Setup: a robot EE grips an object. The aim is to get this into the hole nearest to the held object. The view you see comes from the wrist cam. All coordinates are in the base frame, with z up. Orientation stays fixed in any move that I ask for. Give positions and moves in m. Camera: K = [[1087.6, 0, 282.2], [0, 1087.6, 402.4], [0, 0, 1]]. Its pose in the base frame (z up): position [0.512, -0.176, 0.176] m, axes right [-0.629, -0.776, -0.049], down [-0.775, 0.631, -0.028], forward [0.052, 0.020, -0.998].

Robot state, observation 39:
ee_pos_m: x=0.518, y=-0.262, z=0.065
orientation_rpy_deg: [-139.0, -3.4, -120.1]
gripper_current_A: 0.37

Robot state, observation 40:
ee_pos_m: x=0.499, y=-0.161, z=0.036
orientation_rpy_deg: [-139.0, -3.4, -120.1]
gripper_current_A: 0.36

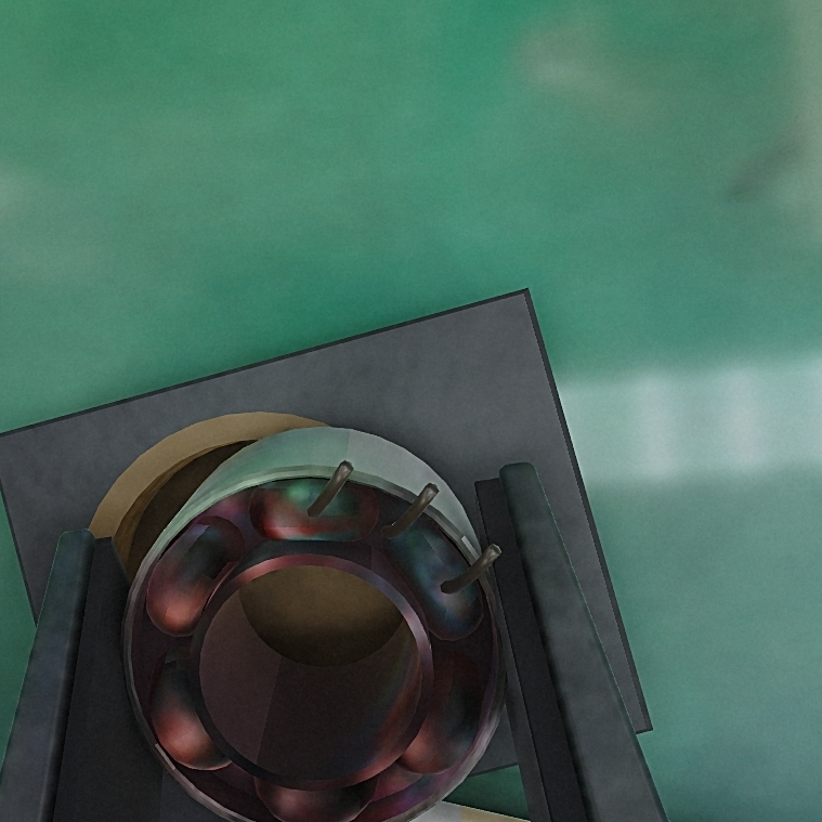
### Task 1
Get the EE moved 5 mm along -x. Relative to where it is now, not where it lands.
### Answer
x=-0.005, y=0.000, z=0.000
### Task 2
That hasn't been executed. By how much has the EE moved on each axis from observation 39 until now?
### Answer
x=-0.019, y=0.101, z=-0.029
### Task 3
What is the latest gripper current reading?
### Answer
0.36 A
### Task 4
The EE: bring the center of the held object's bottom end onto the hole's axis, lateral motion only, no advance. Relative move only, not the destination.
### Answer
x=0.003, y=0.011, z=0.000
